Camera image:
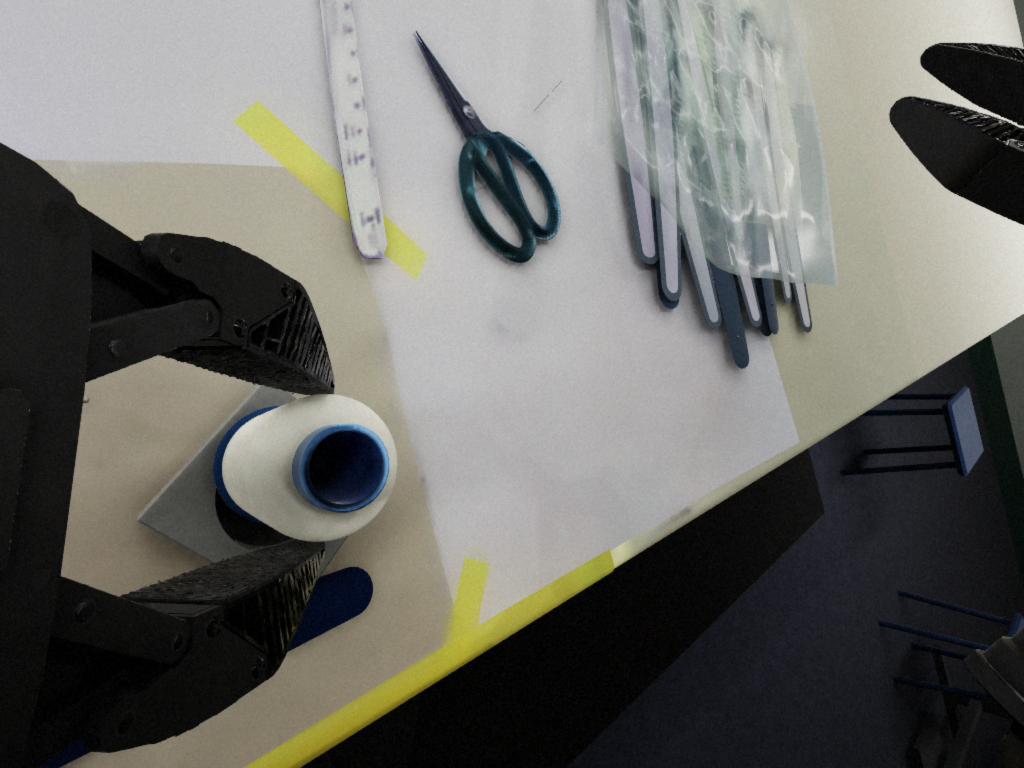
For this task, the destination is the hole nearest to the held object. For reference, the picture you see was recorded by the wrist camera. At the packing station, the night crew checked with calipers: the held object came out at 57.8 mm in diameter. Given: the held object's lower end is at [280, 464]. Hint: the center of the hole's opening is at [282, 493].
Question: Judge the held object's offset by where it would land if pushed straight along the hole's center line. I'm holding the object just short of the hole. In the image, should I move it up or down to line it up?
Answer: down

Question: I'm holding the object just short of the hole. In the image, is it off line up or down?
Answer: up

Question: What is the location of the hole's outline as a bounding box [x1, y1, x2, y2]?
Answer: [215, 434, 341, 554]

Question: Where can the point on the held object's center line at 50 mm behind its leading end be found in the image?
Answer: [302, 464]

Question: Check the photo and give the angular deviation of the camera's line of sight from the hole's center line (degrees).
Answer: 12°

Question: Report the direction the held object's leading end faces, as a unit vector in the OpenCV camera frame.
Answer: [-0.56, 0.12, 0.82]

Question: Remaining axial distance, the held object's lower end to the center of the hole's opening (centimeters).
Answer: Unclear from nearly end-on: probably 0.00 to 1.60 cm. A side view would help.

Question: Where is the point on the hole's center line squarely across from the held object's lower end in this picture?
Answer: [283, 493]

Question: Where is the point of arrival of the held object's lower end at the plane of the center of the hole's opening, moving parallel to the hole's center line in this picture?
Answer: [278, 464]

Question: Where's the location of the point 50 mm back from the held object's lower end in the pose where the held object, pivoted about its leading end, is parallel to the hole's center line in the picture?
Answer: [304, 465]

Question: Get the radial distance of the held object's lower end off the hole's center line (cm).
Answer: 1.47 cm
